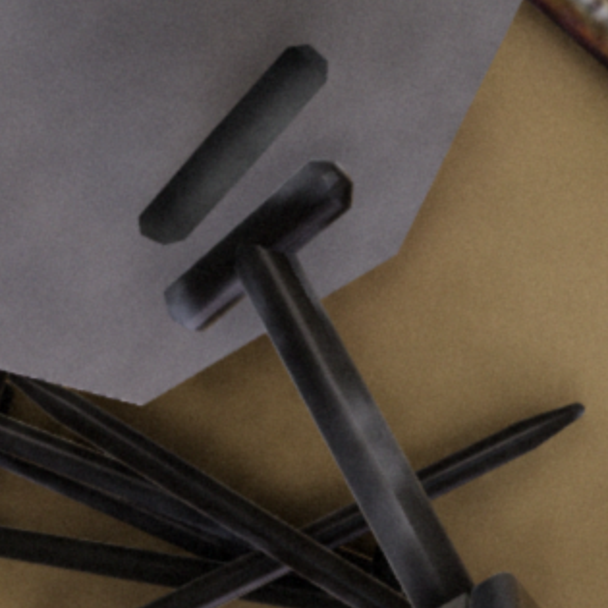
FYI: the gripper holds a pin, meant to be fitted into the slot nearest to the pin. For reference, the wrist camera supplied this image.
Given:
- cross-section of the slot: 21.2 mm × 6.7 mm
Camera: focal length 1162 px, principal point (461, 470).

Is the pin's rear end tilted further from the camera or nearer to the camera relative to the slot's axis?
further
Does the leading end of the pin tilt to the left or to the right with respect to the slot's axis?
right
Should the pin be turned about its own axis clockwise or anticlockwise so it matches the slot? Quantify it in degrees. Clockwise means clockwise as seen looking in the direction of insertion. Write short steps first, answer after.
Across its leading end, its midline runs from (166, 293) to (328, 149)
Matched to the slot, that would run from (154, 291) to (338, 154)
So it's rolled about 9° anticlockwise
So: 9° clockwise
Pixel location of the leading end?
(243, 224)
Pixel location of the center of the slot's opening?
(233, 148)
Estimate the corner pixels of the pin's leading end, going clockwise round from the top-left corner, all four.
(148, 291), (312, 143), (343, 154), (183, 295)
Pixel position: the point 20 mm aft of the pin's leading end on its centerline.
(356, 433)
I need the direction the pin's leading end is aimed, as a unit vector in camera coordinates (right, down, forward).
[-0.48, -0.86, 0.19]
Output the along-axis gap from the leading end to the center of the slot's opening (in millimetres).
6.9
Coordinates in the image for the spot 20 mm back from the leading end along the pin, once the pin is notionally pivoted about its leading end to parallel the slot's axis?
(386, 396)
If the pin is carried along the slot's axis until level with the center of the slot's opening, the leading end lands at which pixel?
(199, 171)
